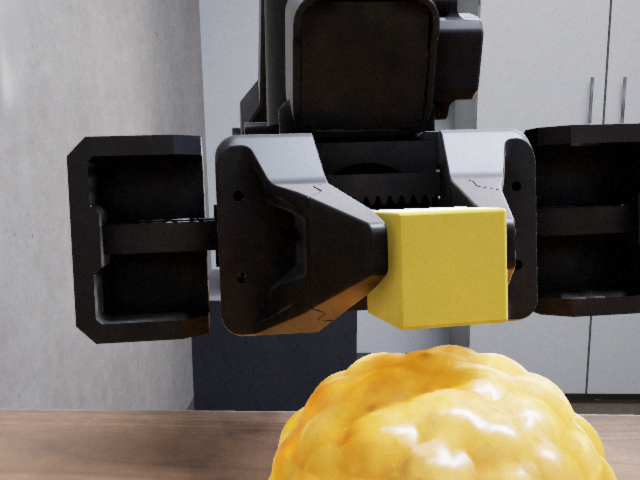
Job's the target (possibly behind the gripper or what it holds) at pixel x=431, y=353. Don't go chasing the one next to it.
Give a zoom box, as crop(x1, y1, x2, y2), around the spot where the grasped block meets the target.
crop(310, 140, 580, 410)
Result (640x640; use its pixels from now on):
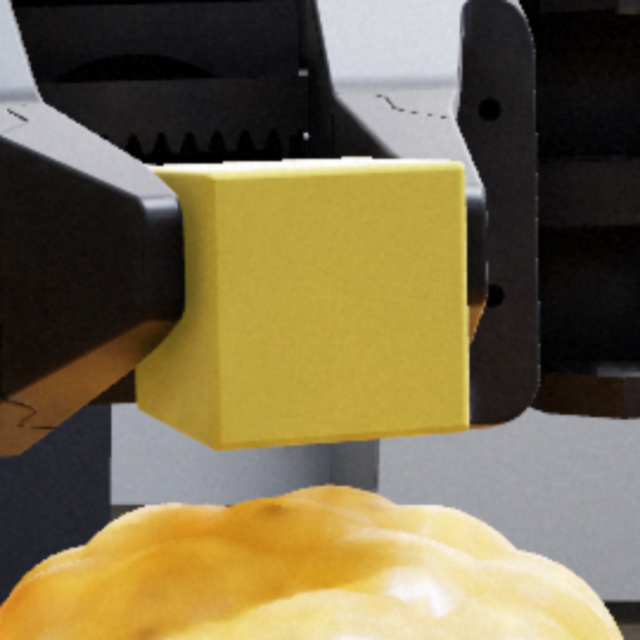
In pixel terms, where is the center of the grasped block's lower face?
(294, 421)
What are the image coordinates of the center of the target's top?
(288, 505)
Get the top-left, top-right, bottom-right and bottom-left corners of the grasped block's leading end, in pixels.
(134, 410), (362, 394), (472, 433), (213, 453)
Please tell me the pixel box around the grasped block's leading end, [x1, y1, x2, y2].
[134, 394, 472, 453]
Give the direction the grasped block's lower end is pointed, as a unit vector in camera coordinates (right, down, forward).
[0.03, 1.00, 0.06]
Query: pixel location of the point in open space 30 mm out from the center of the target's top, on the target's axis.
(295, 204)
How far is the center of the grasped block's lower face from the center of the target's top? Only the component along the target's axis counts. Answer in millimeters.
9 mm
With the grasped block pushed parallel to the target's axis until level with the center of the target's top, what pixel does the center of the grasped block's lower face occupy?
(292, 515)
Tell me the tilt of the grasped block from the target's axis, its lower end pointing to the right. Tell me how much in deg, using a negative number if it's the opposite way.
+3
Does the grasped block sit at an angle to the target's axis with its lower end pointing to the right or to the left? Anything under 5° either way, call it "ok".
ok
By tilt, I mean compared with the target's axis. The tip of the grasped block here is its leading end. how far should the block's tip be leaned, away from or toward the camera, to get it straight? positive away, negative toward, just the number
+7°
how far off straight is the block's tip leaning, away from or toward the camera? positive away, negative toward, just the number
-7°
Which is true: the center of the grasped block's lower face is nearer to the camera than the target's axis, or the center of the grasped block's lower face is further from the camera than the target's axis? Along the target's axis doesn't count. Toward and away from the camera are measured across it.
Nearer
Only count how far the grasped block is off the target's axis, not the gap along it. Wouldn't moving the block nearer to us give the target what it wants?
No
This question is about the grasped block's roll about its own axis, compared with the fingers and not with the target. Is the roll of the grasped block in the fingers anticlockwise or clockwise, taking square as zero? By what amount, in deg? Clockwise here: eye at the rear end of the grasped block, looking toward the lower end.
5° anticlockwise
